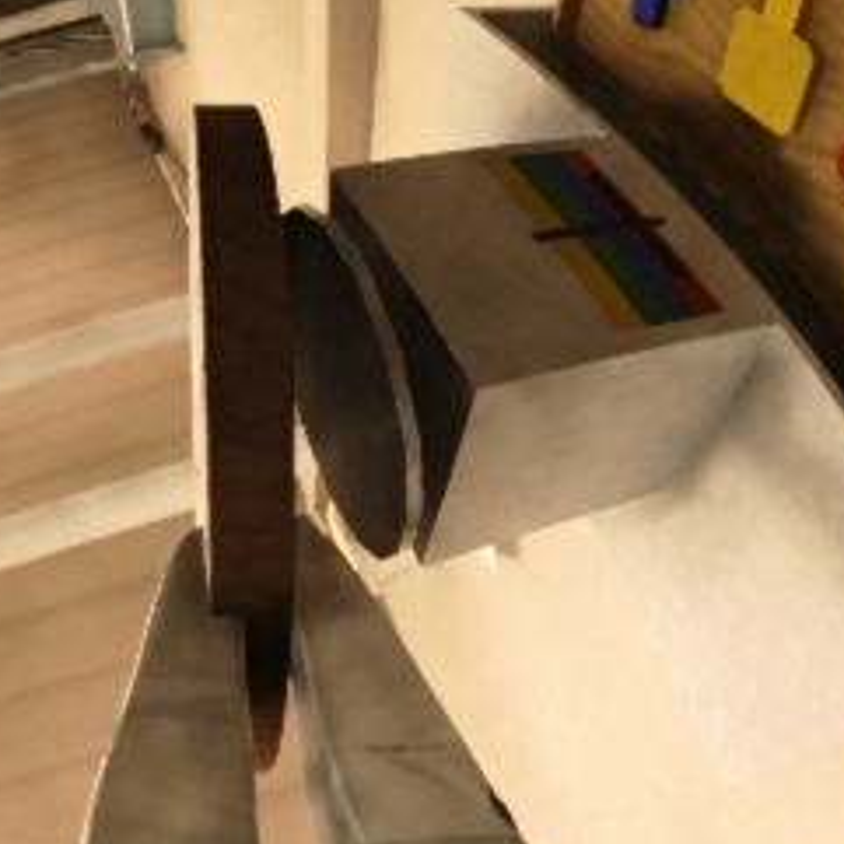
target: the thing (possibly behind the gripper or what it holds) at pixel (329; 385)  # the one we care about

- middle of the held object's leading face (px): (250, 438)
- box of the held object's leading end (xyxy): [230, 106, 295, 773]
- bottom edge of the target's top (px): (376, 560)
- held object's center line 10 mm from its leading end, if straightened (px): (204, 452)
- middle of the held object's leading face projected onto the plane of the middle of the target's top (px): (336, 414)
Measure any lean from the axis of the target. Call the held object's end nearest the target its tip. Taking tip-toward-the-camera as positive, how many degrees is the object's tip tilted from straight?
4 degrees
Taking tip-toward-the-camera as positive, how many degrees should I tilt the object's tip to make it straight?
-4 degrees
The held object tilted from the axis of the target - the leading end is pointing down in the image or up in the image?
down
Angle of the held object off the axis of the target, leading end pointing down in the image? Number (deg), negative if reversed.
15
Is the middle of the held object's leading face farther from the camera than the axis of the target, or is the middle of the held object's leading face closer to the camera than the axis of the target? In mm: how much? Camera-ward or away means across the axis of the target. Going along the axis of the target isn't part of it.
Hard to tell from this view: probably between 7.0 mm closer and 5.0 mm farther. I'd look again from closer, or from another side.
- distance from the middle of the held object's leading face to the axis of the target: 6.4 mm
